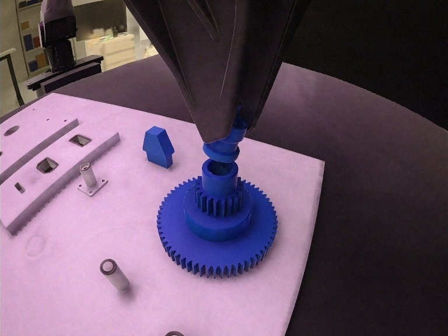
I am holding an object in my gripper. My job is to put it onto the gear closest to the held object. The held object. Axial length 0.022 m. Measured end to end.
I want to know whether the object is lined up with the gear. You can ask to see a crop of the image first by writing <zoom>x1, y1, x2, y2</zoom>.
<zoom>160, 100, 260, 200</zoom>
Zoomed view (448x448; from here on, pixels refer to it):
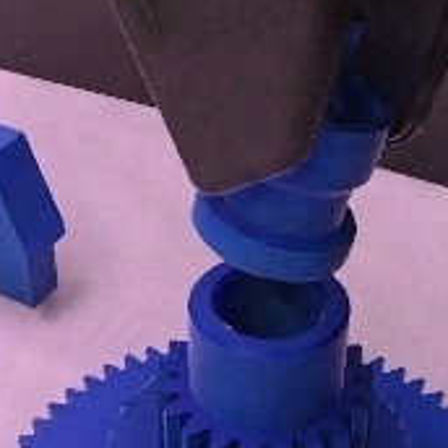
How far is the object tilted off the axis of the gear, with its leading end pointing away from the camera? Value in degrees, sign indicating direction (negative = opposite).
-3
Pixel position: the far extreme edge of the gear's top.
x=271, y=249
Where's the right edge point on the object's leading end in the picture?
x=347, y=253
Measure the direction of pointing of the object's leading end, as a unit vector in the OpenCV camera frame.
[-0.28, 0.77, 0.58]
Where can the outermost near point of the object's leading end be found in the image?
x=268, y=281
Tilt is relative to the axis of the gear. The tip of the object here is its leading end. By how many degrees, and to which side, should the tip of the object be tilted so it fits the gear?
13° to the right
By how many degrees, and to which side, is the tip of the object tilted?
13° to the left
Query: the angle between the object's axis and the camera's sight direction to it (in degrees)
58°
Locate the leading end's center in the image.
x=269, y=233
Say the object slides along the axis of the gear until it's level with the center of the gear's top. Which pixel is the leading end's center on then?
x=266, y=296
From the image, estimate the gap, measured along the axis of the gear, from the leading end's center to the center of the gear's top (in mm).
7.2 mm
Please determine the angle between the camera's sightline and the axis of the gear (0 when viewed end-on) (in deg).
50°
